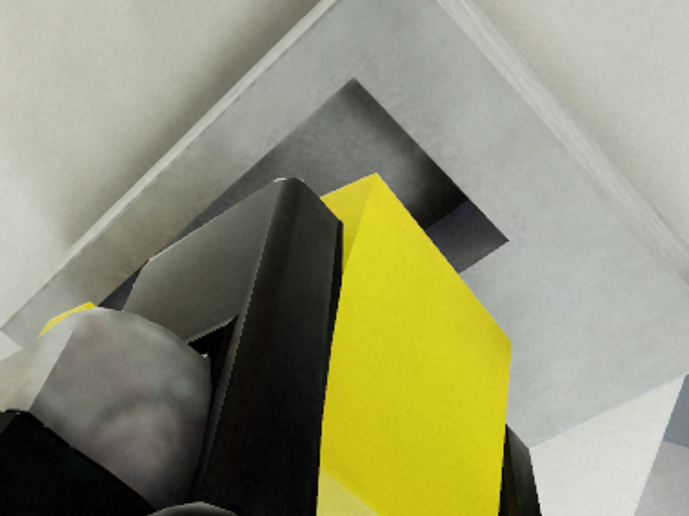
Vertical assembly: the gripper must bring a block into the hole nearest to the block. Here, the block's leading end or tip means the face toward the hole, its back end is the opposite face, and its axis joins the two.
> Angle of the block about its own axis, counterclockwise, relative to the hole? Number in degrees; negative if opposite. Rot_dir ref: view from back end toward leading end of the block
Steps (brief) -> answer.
Across its leading end, its midline runs from [183, 256] to [316, 388]
Matched to the hole, that would run from [172, 262] to [328, 384]
So it's rolled about 9° clockwise
Answer: -9
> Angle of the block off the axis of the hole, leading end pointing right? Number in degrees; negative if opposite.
0
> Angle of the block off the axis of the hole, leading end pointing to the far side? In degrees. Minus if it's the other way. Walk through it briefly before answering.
If it were straight, the block would be seen about 40° from end-on
It's seen about 53° from end-on
Its back end leans 53 - 40 = 13° to the far side, so its leading end points to the near side
Answer: -13
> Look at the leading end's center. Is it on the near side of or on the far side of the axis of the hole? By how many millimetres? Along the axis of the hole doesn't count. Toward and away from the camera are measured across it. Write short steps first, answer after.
Leading end at [253, 326], hole at [268, 288]
Gap along the axis ≈ 8.6 mm
Pushed straight in, it lands at [267, 290]
Its miss has a component of 2.2 px to the far side
Scale that way ≈ 5.56 px/mm
Offset = 2.2 / 5.56 = 0.4 mm
Answer: 0.4 mm to the far side
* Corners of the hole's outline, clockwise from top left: [72, 326], [353, 75], [509, 240], [206, 440]
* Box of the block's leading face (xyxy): [51, 168, 511, 424]
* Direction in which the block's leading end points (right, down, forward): [0.27, -0.66, 0.70]
